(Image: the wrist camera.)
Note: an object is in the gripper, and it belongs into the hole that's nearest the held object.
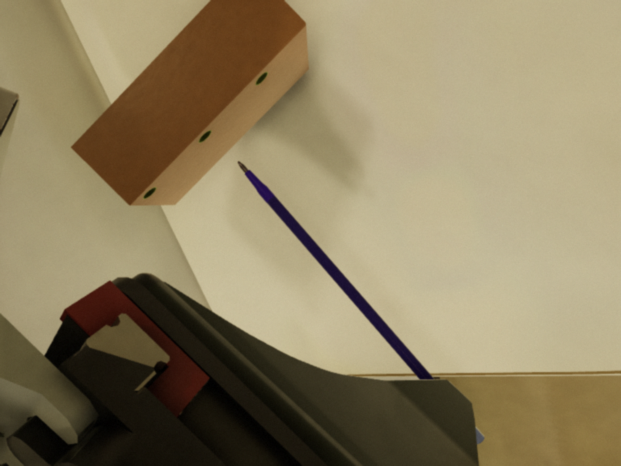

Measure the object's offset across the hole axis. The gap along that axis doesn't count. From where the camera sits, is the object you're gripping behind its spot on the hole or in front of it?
Behind

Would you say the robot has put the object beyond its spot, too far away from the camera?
Yes

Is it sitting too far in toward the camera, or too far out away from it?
Too far out away from it

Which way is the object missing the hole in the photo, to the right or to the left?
It's missing it to the right.

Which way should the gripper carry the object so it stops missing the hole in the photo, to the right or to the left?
It should carry it to the left.

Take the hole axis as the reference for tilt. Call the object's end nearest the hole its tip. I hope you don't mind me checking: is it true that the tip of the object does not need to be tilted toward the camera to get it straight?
No

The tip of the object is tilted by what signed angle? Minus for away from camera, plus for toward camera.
-8°

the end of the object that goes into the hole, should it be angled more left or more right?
left

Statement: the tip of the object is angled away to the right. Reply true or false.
true

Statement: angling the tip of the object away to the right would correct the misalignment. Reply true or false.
false
